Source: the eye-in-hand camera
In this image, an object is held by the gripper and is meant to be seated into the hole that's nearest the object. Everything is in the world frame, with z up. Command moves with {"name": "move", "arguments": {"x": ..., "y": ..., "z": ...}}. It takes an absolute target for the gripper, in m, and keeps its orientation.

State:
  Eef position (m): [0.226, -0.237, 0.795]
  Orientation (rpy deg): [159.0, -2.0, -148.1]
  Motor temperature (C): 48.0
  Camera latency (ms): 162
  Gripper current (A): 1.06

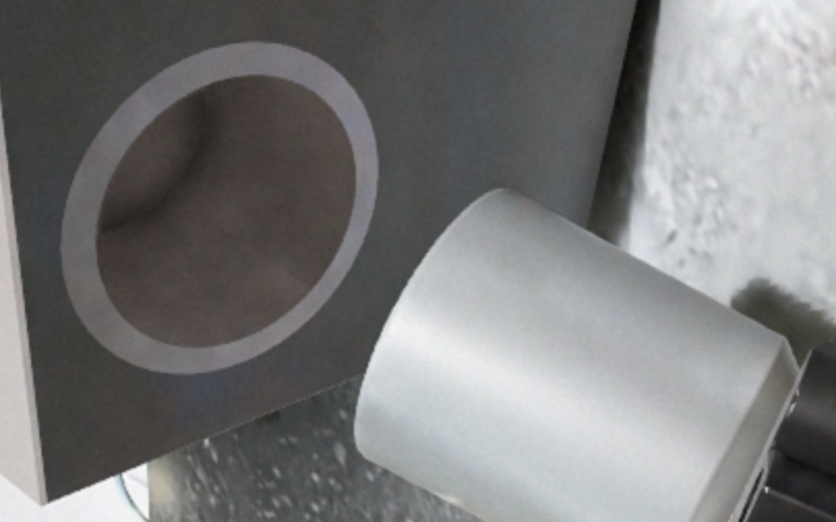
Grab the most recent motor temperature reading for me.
48.0 C

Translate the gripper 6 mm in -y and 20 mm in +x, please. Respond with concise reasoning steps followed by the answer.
Now at [0.226, -0.237, 0.795]
Move by [0.020, -0.006, 0.000]
x: 0.226 + 0.020 = 0.246
y: -0.237 - 0.006 = -0.243
z: 0.795 + 0.000 = 0.795
Answer: {"name": "move", "arguments": {"x": 0.246, "y": -0.243, "z": 0.795}}
